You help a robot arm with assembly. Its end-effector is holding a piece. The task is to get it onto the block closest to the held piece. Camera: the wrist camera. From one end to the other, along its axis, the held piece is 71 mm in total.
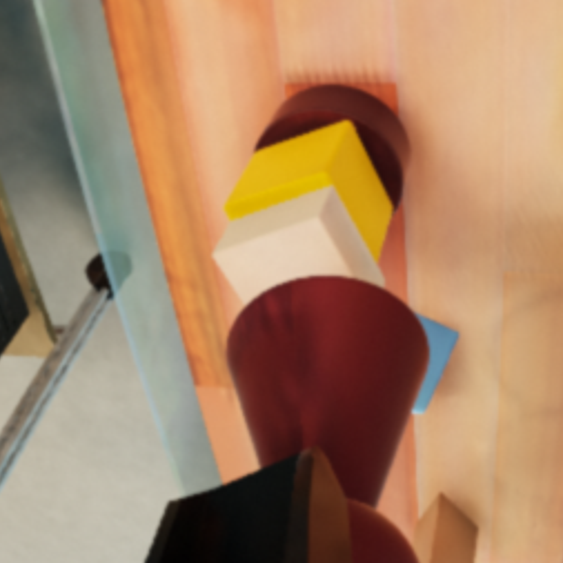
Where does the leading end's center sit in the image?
(327, 353)

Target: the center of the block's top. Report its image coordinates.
(293, 285)

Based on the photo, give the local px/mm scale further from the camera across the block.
3.4

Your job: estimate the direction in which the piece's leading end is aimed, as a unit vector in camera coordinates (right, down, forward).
[-0.02, -0.70, 0.71]

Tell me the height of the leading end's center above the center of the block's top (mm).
26.9

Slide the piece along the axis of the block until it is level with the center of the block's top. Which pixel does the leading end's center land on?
(353, 272)

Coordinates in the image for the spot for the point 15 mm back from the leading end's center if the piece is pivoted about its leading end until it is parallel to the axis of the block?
(310, 407)

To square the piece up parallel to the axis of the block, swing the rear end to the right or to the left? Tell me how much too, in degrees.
11° left

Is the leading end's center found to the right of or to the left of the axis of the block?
Right

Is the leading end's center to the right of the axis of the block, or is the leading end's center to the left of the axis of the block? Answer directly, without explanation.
Right

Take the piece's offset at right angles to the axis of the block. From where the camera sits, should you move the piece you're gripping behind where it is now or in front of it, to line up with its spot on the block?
Behind

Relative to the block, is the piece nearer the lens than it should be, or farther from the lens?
Nearer

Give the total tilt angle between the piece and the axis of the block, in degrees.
11
